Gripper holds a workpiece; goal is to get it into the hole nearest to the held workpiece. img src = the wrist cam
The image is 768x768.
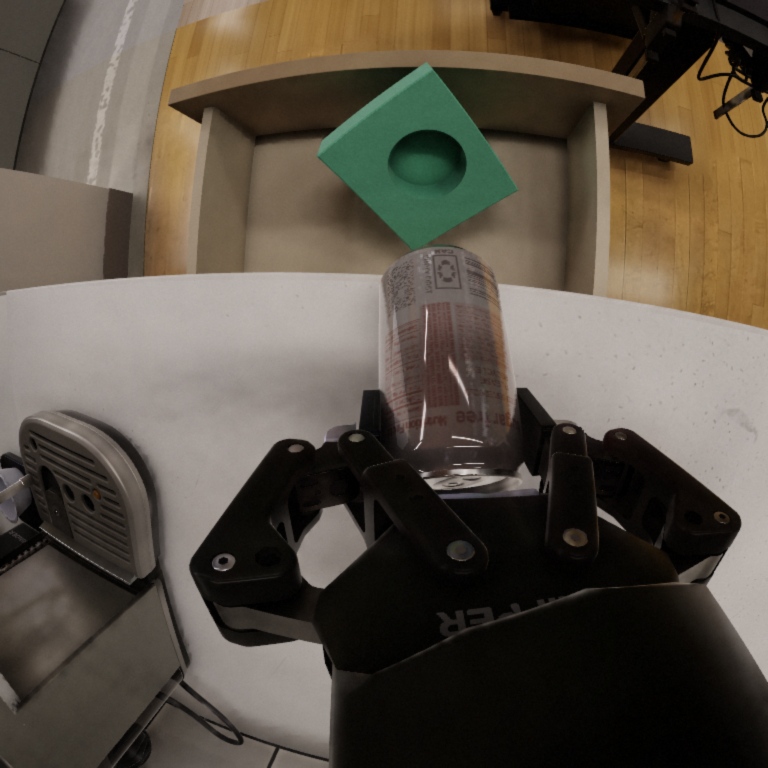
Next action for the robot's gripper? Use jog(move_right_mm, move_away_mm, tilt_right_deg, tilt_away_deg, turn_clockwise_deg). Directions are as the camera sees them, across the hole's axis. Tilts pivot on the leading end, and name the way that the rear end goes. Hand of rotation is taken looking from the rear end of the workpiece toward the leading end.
jog(9.4, -2.9, 4, -10, 0)
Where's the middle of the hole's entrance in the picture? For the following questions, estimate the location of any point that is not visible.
(427, 165)
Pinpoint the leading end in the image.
(436, 275)
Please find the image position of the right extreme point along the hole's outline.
(466, 158)
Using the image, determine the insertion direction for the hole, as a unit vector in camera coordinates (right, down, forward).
[-0.02, -0.81, 0.58]
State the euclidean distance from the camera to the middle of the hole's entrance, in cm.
31.1 cm
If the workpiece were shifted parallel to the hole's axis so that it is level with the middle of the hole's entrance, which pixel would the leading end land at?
(416, 171)
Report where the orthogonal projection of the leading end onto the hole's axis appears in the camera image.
(454, 267)
